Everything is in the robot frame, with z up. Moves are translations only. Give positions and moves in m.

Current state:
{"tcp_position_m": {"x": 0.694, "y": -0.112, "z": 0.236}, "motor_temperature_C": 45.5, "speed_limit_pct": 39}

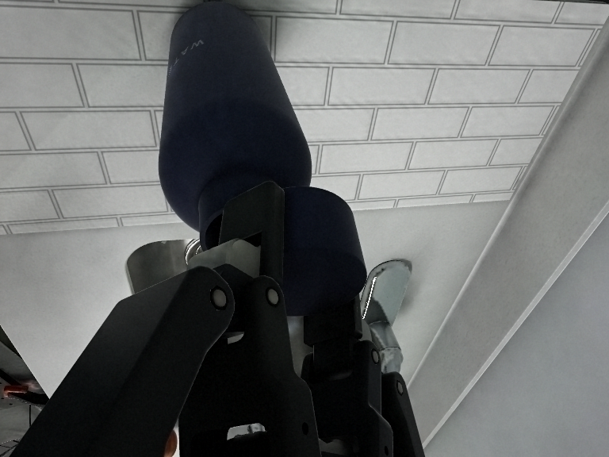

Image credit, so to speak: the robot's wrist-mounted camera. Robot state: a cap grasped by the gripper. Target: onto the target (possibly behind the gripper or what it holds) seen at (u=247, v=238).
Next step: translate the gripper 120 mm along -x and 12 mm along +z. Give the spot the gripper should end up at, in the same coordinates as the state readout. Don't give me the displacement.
{"x": 0.574, "y": -0.112, "z": 0.248}
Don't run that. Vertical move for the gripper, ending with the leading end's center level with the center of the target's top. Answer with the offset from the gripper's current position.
{"x": 0.000, "y": 0.000, "z": -0.008}
